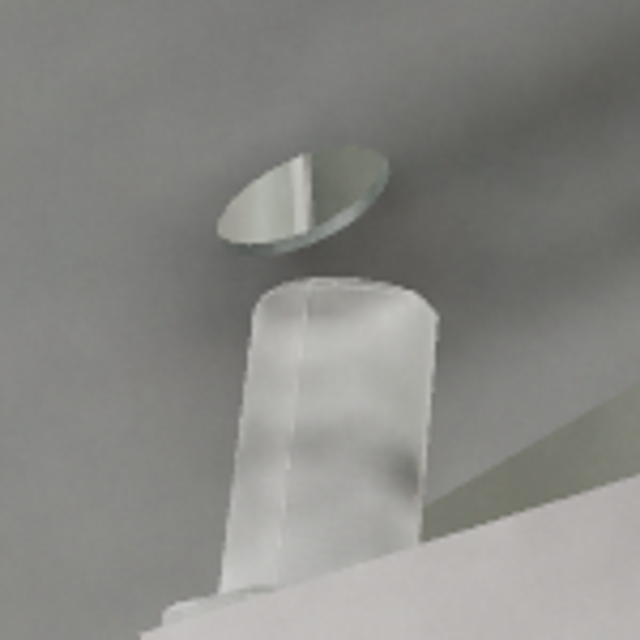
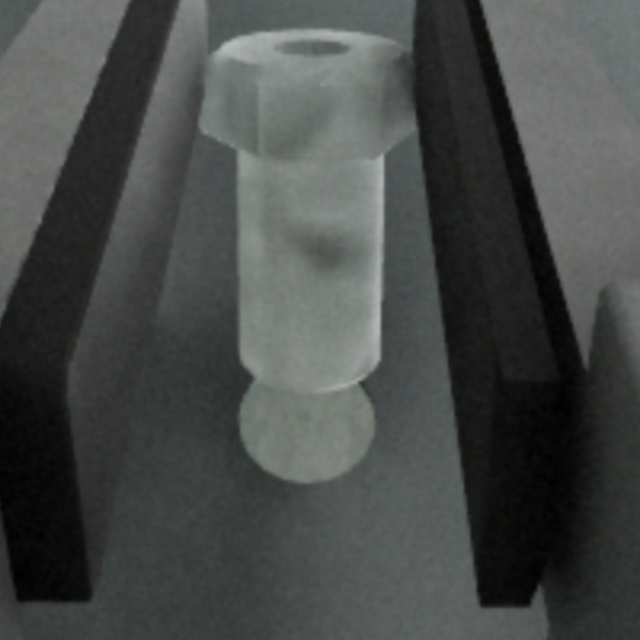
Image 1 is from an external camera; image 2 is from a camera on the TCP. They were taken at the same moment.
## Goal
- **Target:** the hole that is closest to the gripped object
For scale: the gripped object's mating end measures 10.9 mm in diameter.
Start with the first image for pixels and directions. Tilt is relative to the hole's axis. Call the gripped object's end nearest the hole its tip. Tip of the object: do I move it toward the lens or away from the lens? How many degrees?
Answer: Away from the lens, 4°
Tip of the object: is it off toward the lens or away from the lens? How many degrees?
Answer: Toward the lens, 4°
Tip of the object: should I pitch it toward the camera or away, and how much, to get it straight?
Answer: Away, 4°
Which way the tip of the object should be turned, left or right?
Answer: It should be turned to the left.
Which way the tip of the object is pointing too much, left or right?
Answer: It points too much to the right.
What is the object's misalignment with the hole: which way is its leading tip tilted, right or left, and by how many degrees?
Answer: Right, 29 degrees
